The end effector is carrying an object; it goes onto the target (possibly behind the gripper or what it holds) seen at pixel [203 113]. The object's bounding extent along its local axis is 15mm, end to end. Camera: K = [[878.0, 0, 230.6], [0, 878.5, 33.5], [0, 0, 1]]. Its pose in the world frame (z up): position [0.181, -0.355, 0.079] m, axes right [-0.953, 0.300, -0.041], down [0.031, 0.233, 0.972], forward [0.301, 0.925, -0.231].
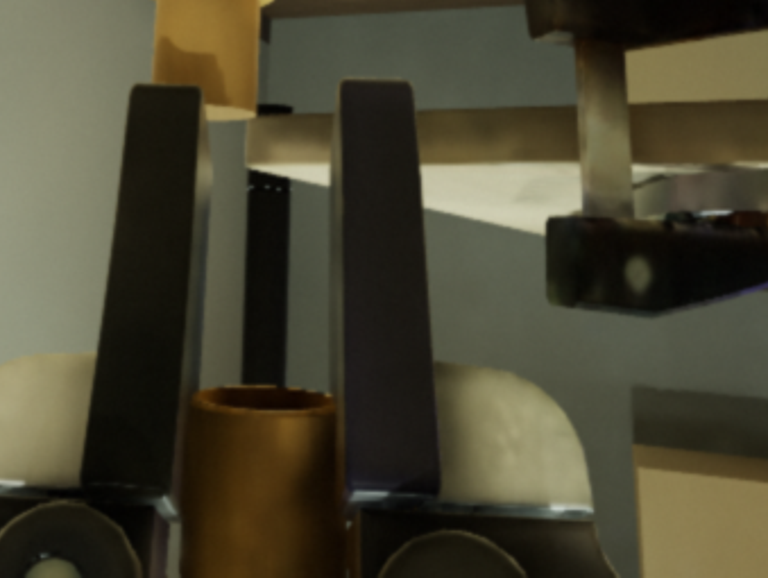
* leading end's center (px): [265, 397]
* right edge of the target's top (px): [256, 115]
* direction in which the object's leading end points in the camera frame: [0.03, -0.97, 0.23]
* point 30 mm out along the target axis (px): [188, 408]
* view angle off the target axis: 82°
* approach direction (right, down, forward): [0.04, -0.97, 0.23]
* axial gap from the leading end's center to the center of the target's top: 28 mm
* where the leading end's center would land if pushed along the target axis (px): [274, 108]
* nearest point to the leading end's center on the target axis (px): [189, 385]

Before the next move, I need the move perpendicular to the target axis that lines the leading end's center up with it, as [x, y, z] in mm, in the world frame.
[8.7, 2.7, 0.0]

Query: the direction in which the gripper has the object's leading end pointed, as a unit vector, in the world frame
[0.01, 0.00, -1.00]

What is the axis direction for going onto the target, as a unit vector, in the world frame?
[0.00, 0.00, -1.00]

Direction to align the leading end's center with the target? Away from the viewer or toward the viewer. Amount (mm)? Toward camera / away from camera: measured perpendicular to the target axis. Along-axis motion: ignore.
away, 5 mm

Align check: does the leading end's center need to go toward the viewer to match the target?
no
